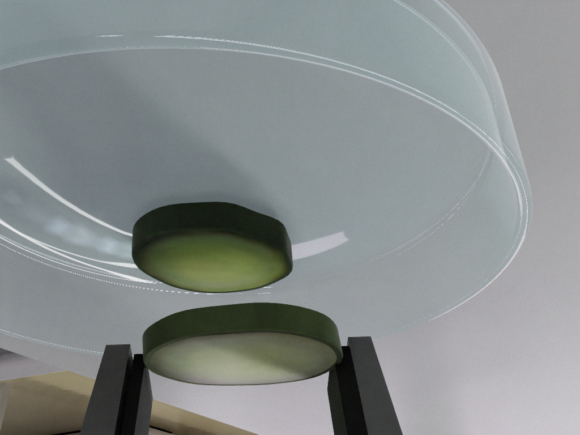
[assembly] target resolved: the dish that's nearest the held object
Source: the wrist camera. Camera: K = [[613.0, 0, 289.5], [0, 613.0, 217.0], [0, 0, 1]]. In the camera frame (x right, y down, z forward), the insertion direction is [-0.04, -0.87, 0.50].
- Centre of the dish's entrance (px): (206, 271)
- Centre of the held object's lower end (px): (240, 338)
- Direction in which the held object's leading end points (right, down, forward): [-0.05, -0.87, 0.49]
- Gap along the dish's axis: 7 mm
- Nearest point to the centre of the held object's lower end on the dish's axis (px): (205, 312)
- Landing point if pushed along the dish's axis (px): (240, 300)
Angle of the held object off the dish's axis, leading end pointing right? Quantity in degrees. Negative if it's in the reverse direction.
0
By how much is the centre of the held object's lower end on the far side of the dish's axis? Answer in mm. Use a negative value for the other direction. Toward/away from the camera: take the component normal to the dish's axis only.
12
